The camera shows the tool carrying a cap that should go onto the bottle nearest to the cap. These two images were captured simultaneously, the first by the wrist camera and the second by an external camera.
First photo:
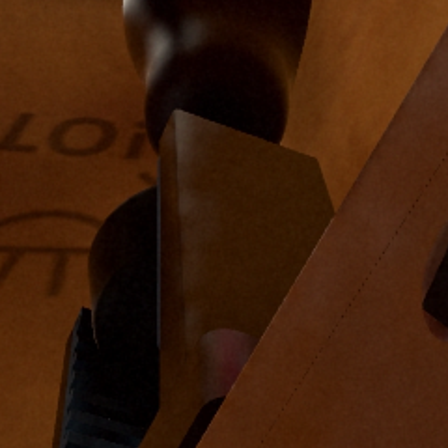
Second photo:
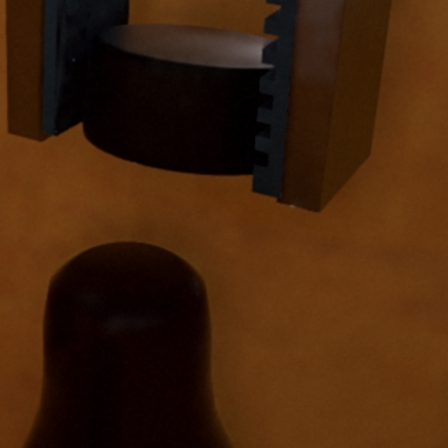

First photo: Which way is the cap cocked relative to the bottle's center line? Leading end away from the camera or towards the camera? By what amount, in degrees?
4 degrees towards

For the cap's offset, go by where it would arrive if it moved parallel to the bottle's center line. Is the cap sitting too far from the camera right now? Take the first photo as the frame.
Yes

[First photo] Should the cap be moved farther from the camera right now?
No

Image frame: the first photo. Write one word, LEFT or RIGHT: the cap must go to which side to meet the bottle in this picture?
RIGHT

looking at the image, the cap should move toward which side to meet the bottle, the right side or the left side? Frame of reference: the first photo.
the right side

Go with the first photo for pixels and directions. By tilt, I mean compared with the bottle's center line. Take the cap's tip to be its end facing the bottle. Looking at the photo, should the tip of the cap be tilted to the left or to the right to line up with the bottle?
To the right.
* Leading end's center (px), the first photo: [186, 257]
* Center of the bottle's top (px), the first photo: [213, 131]
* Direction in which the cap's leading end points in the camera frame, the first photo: [-0.13, -0.53, 0.84]
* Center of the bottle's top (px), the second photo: [126, 272]
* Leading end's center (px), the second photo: [188, 143]
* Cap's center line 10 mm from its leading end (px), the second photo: [195, 76]
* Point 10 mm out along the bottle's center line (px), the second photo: [126, 218]
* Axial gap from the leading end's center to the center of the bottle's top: 25.3 mm
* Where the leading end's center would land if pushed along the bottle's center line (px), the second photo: [186, 287]
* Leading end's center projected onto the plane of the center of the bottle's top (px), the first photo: [195, 177]

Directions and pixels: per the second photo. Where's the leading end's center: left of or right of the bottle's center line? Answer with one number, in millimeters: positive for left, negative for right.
-9.3

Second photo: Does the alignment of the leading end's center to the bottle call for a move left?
Yes
